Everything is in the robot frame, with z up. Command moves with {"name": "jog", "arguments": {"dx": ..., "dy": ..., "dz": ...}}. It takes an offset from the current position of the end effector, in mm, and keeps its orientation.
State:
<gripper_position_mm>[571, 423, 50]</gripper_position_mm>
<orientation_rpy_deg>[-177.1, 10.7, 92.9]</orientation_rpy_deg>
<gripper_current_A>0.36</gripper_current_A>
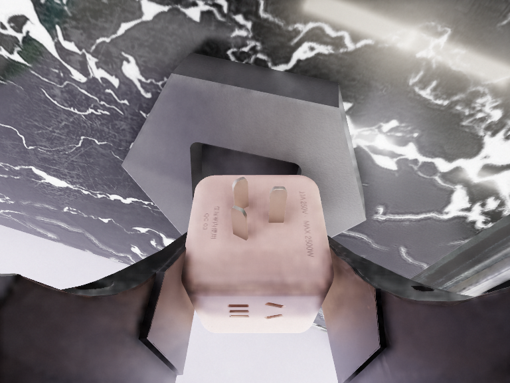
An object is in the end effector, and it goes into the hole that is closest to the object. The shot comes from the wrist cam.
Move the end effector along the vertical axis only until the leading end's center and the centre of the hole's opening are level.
{"name": "jog", "arguments": {"dx": 0, "dy": 0, "dz": -9}}
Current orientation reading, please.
[-177.1, 10.7, 92.9]
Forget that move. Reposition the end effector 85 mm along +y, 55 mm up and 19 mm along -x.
{"name": "jog", "arguments": {"dx": -19, "dy": 85, "dz": 55}}
